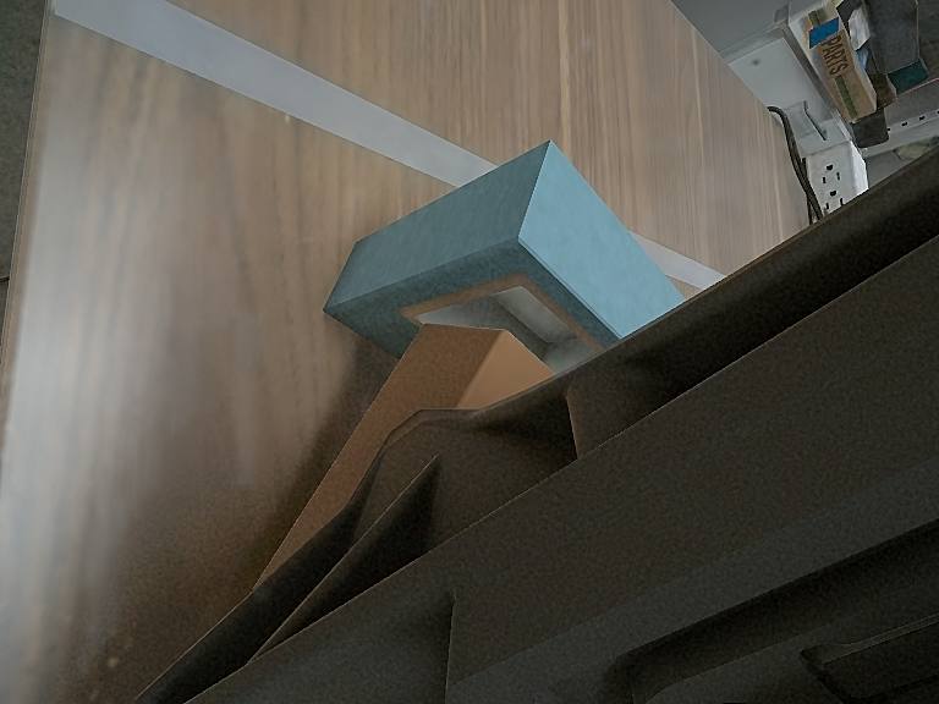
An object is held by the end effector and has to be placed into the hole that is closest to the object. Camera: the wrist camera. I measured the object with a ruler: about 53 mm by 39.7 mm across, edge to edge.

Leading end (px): x=523, y=377
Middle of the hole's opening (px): x=527, y=354
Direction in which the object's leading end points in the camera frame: [0.50, -0.83, 0.24]
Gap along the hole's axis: 0.0100 m
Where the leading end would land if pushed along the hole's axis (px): x=531, y=347

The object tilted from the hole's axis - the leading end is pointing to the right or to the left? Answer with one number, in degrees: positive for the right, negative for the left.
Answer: 13

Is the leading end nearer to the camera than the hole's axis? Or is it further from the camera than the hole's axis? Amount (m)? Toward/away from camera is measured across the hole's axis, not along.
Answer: 0.0057 m nearer

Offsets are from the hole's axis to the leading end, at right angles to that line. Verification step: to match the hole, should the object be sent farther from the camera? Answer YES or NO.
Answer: YES

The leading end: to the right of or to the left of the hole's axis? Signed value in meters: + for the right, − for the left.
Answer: 0.0007

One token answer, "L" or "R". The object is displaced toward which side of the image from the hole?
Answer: R

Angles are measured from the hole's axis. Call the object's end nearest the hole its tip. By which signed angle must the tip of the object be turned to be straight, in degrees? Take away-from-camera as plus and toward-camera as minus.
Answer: +8°
